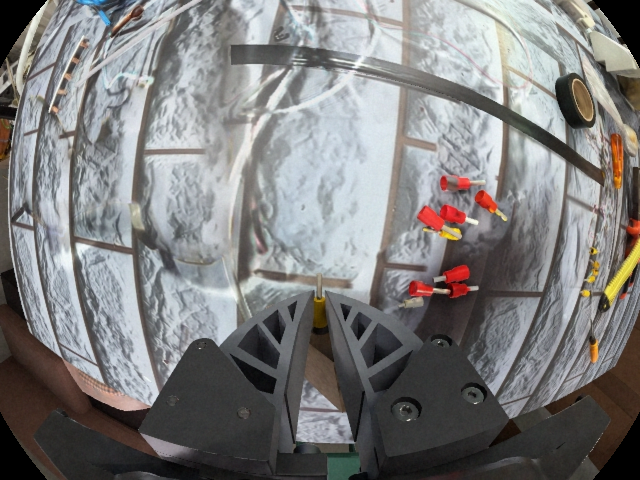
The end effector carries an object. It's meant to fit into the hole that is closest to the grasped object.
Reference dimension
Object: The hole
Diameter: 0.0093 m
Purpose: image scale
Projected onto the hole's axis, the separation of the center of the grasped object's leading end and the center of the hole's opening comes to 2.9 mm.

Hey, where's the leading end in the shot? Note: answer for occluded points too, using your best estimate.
[319, 323]
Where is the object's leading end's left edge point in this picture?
[311, 324]
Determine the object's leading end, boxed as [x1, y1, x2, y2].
[311, 319, 327, 328]
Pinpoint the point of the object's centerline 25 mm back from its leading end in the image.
[318, 278]
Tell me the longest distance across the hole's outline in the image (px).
18 px
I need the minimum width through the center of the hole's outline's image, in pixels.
10 px
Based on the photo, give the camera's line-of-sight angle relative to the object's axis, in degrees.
55°
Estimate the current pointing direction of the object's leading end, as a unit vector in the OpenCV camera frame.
[0.02, 0.96, 0.27]
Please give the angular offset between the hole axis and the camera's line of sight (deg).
58°
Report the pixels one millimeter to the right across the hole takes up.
2.0
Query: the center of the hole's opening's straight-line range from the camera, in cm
12.8 cm
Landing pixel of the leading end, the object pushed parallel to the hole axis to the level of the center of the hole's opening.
[320, 328]
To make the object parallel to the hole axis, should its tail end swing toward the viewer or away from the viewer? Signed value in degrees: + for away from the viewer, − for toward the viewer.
5
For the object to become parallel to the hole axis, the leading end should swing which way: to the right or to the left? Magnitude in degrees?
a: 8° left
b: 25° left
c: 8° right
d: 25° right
c
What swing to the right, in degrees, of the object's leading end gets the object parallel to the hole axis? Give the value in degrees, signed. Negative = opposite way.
8
